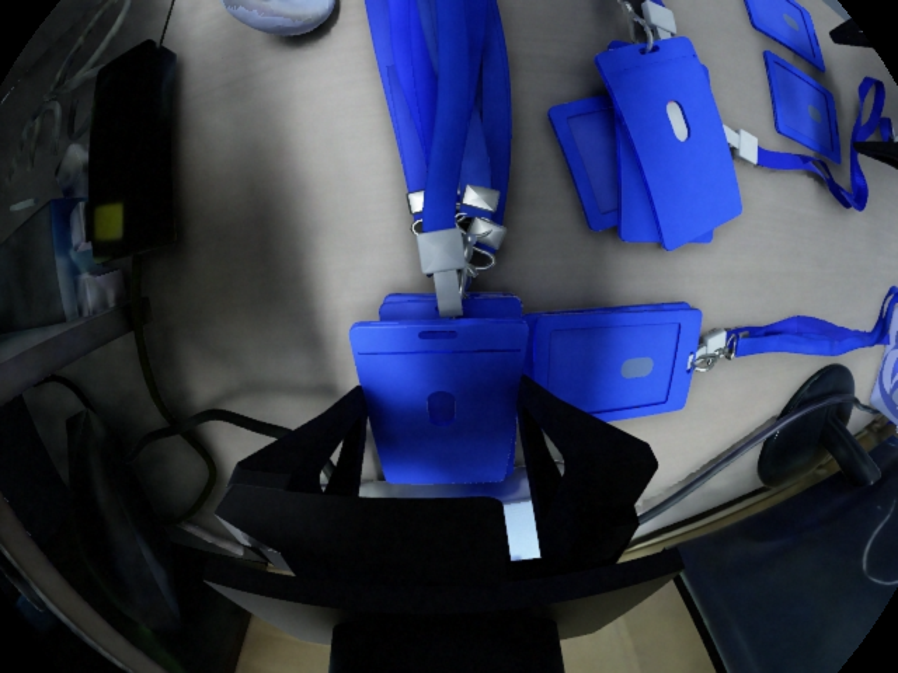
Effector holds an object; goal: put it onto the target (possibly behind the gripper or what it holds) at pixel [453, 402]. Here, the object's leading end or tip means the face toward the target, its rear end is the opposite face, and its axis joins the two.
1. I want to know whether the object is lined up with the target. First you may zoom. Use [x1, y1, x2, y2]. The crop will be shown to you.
[210, 200, 600, 590]
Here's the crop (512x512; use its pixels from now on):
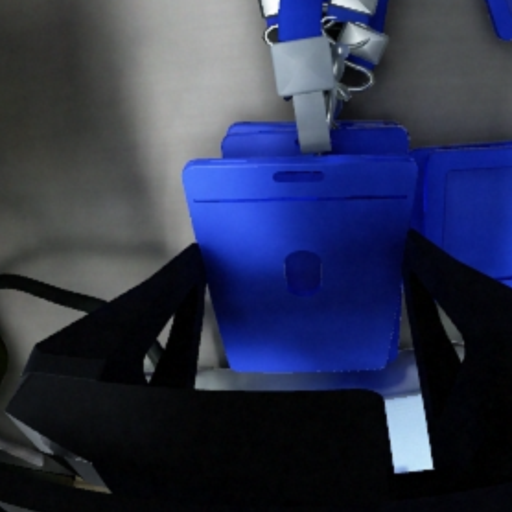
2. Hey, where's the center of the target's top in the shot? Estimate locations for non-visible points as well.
(319, 265)
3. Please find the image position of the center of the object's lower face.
(304, 284)
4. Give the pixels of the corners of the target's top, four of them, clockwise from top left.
(218, 134), (409, 126), (398, 363), (248, 370)
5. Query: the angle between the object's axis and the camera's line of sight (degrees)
48.3 degrees
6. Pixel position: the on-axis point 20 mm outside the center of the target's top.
(321, 292)
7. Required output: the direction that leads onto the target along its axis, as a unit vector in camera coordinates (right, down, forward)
[-0.02, -0.32, 0.95]
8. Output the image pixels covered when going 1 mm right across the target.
2.5
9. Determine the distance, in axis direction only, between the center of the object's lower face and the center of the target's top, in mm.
19.0 mm
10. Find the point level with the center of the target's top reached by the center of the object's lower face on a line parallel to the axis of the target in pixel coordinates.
(303, 259)
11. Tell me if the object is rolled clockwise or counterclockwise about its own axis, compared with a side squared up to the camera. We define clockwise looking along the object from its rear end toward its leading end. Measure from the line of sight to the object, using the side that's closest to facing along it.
Counterclockwise
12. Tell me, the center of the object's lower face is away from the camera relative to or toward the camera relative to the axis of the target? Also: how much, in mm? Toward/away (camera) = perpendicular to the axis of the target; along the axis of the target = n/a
Toward, 3.1 mm
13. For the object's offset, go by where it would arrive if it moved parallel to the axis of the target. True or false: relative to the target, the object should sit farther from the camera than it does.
True
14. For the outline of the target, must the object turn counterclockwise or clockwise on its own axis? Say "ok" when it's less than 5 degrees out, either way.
ok
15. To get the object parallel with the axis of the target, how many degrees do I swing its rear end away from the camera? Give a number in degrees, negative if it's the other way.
-16.6
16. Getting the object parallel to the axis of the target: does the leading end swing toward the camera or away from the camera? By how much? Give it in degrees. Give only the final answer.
Away, 16.6 degrees
